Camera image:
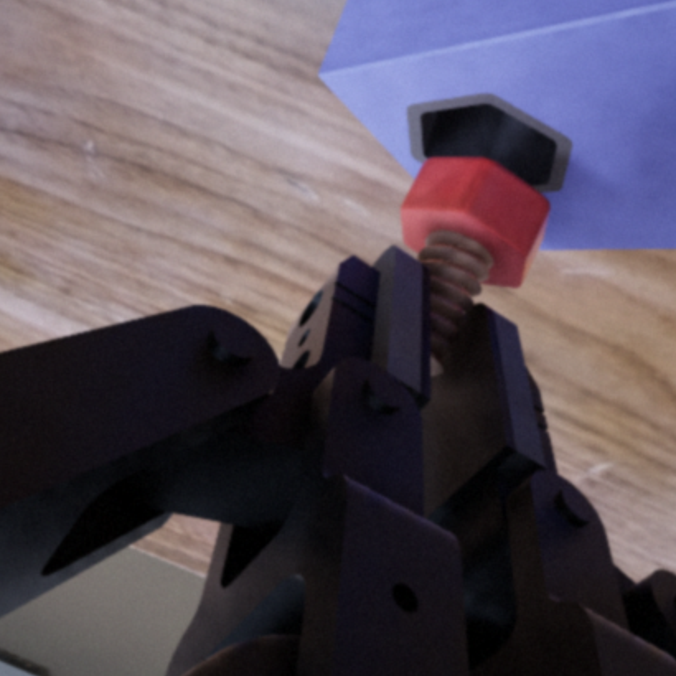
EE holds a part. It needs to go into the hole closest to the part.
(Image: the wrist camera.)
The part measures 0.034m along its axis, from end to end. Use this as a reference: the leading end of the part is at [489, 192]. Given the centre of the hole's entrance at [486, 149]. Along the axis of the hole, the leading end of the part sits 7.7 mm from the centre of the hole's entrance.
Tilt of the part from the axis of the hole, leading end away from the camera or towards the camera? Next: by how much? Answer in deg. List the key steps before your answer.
If it were straight, the part would be seen about 61° from end-on
It's seen about 61° from end-on
Its tail end leans 61 - 61 = 0°
Answer: 0°
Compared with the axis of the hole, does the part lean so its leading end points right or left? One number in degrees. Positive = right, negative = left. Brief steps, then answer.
Leading end at [489, 192]
20 mm back along its center line: [441, 290]
If it were straight, that would be at [456, 296]
The difference has a component of 16.7 px left
At about 6.09 px/mm, that's 16.7 / 6.09 = 2.7 mm
Its tail end leans asin(2.7 / 20) = 8° that way, so its leading end points right
Answer: 8
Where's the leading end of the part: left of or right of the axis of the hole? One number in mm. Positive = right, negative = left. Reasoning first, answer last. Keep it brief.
Leading end at [489, 192], hole at [486, 149]
Gap along the axis ≈ 7.7 mm
Pushed straight in, it lands at [500, 154]
Its miss has a component of 15.2 px right
Scale that way ≈ 5.77 px/mm
Offset = 15.2 / 5.77 = 2.6 mm
Answer: 2.6
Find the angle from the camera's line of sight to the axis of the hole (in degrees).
59°
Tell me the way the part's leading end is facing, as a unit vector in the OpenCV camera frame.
[0.44, -0.86, 0.26]
